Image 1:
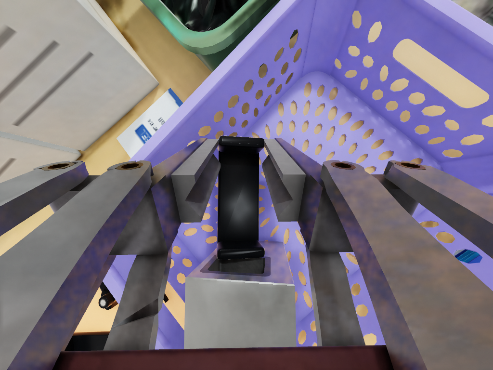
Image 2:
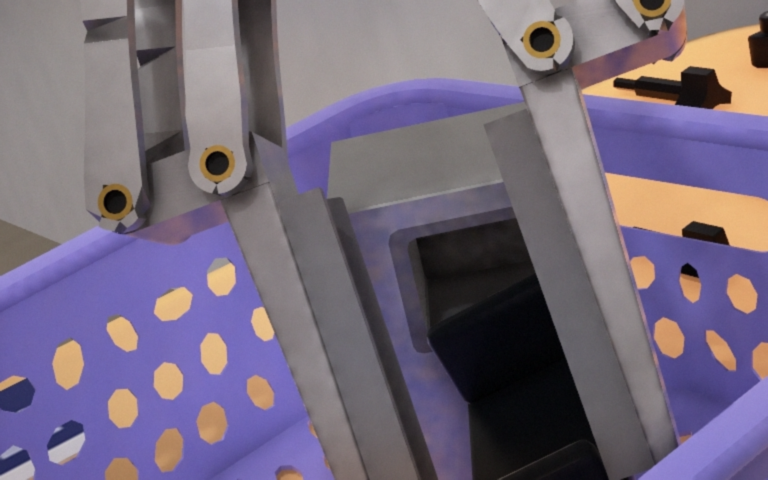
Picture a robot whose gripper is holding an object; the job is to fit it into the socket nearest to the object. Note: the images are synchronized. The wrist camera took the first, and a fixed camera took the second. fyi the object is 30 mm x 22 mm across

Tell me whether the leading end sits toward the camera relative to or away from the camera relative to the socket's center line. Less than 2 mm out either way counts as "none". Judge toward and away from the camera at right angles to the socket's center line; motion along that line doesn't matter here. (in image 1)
Away
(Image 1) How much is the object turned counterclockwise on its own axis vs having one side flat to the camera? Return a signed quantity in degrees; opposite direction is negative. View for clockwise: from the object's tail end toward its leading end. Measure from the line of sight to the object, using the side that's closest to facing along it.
7.0
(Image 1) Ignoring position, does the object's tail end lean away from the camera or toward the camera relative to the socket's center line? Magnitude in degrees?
Toward, 1.0 degrees
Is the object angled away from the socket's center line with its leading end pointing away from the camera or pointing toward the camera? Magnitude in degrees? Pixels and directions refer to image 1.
Away, 1.0 degrees
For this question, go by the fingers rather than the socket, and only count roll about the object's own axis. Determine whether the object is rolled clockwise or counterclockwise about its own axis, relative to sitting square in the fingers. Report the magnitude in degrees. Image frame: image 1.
Counterclockwise, 8.3 degrees
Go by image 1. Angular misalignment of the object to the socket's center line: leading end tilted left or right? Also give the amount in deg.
Left, 0.6 degrees
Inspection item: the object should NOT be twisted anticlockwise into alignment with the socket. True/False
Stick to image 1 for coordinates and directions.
True
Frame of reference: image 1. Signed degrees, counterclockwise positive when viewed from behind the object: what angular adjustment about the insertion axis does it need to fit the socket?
-17.5
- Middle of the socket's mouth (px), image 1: [238, 263]
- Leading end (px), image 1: [239, 253]
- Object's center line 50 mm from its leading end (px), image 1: [240, 178]
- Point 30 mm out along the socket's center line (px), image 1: [238, 212]
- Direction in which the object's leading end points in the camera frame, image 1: [-0.01, 1.00, -0.05]
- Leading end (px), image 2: [515, 336]
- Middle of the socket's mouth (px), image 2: [493, 276]
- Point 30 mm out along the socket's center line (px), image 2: [502, 345]
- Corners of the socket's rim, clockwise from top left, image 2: [405, 240], [559, 208], [579, 311], [429, 341]
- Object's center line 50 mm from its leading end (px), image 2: [531, 462]
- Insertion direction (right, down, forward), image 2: [0.00, -0.40, 0.92]
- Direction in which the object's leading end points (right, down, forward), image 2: [0.02, -0.39, 0.92]
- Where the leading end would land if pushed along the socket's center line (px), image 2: [515, 333]
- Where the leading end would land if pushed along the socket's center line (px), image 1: [239, 255]
